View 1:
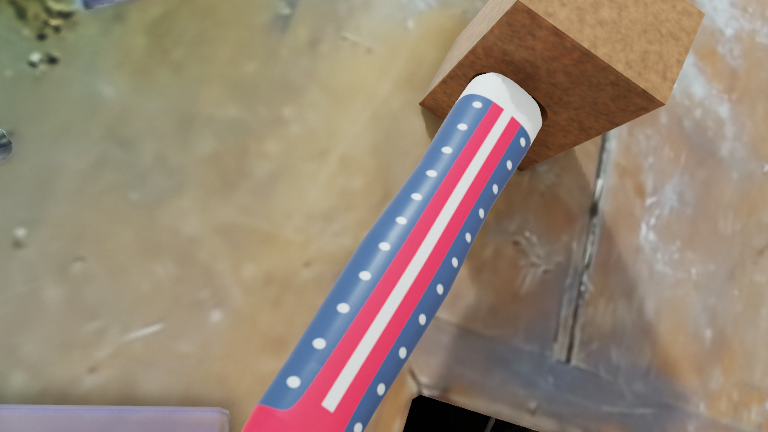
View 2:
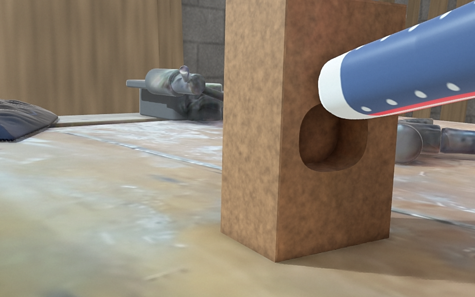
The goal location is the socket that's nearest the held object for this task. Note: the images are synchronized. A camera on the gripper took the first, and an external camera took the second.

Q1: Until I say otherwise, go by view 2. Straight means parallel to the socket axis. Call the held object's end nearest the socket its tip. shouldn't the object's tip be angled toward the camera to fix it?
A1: yes

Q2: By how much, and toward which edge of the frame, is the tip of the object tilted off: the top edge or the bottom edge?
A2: 12° toward the bottom edge

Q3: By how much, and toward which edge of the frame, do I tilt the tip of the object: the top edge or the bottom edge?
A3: 12° toward the top edge

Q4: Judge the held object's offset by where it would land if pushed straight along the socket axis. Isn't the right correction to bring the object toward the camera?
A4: No

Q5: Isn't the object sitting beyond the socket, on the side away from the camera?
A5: No

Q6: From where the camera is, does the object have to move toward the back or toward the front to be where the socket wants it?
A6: back

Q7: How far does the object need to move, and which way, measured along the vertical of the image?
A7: 17.5 mm toward the bottom
